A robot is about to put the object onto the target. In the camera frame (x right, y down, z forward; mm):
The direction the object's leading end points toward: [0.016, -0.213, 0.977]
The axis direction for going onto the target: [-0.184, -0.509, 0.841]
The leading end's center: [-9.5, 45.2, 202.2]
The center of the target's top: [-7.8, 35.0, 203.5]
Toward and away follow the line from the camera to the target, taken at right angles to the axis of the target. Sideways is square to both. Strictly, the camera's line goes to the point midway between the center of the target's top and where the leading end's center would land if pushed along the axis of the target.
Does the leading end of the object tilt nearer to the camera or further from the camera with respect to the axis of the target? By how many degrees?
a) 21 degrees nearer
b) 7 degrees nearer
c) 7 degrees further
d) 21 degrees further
d
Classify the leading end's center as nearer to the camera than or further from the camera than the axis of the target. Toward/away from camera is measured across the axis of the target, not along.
Further
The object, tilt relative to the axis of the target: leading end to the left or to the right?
Right
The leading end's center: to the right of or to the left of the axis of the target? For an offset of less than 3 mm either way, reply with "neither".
Left
